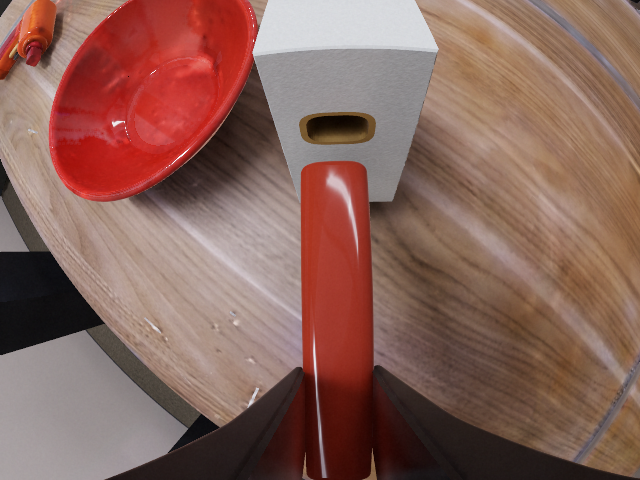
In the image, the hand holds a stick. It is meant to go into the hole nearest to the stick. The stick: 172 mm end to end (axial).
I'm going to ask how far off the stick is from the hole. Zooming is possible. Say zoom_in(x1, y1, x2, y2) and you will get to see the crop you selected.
zoom_in(190, 100, 570, 480)
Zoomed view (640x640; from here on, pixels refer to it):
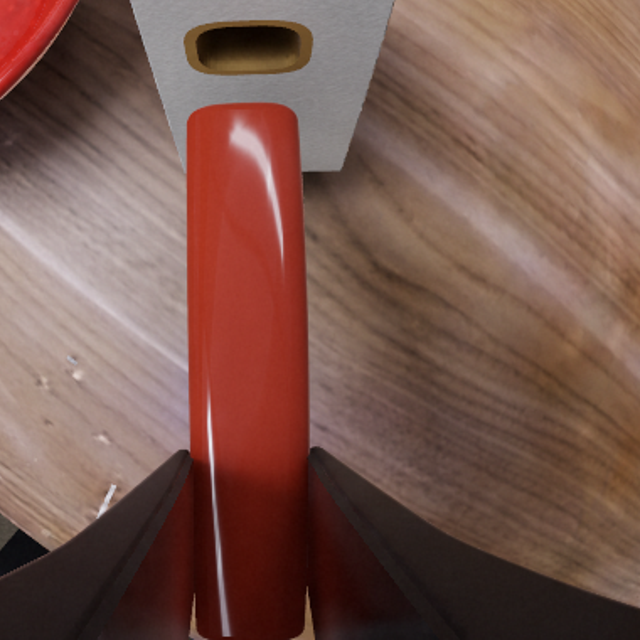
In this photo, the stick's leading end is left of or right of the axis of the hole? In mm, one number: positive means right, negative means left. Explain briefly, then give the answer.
Leading end at (242, 115), hole at (248, 49)
Gap along the axis ≈ 15.9 mm
Pushed straight in, it lands at (240, 49)
Its miss has a component of 7.8 px left
Scale that way ≈ 4.96 px/mm
Offset = 7.8 / 4.96 = 1.6 mm
Answer: -1.6
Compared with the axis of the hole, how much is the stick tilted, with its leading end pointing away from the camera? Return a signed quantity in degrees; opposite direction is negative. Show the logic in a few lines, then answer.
If it were straight, the stick would be seen about 58° from end-on
It's seen about 52° from end-on
Its rear end leans 58 - 52 = 6° toward the camera, so its leading end points away from the camera
Answer: 6
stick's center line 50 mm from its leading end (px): (249, 395)
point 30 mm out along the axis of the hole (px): (252, 183)
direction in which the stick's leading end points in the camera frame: [0.00, -0.91, 0.41]
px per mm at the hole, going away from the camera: 3.1
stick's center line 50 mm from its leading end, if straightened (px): (244, 396)
